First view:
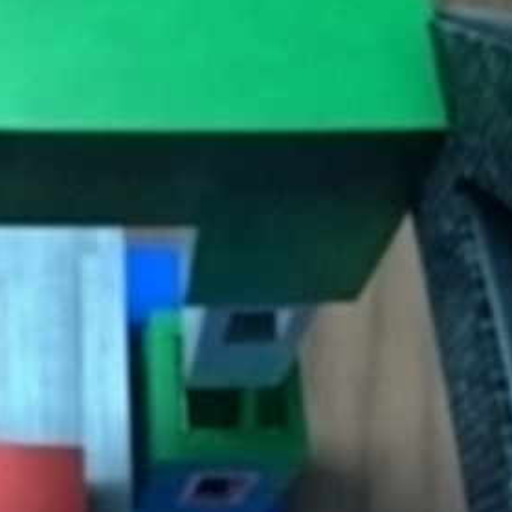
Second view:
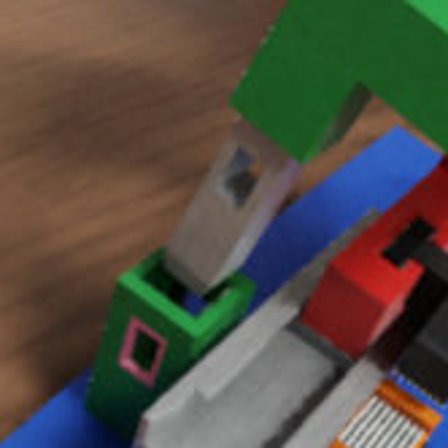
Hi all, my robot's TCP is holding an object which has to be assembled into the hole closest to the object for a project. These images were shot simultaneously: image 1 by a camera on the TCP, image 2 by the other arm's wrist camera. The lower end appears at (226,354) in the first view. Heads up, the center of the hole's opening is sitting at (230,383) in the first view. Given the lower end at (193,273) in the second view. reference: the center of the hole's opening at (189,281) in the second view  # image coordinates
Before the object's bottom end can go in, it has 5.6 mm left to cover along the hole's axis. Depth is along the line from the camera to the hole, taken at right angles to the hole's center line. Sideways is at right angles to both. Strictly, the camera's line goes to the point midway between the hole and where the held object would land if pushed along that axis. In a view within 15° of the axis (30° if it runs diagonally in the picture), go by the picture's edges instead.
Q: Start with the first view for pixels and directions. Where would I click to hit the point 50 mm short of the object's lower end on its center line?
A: (270,219)
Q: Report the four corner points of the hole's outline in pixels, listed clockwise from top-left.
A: (176,336), (275,338), (285,430), (182,431)
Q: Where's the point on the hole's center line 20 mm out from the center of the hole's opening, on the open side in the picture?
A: (259,330)
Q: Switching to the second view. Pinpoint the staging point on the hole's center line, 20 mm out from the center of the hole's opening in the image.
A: (211,219)
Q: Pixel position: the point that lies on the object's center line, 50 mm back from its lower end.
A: (294,108)
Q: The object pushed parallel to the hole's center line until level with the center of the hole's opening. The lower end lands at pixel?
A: (187,290)
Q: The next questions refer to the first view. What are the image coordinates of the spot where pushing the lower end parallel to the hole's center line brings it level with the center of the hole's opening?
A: (219,368)
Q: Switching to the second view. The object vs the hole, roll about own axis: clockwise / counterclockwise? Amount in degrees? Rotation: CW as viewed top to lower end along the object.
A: 0°
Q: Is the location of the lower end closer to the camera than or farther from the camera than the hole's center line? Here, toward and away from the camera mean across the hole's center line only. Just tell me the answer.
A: closer
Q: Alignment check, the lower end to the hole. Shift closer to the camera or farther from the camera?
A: farther
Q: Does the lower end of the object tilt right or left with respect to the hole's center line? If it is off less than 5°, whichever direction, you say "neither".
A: left
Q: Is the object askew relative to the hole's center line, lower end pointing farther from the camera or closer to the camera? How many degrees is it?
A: closer, 3°
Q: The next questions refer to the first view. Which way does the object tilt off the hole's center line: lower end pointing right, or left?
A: right
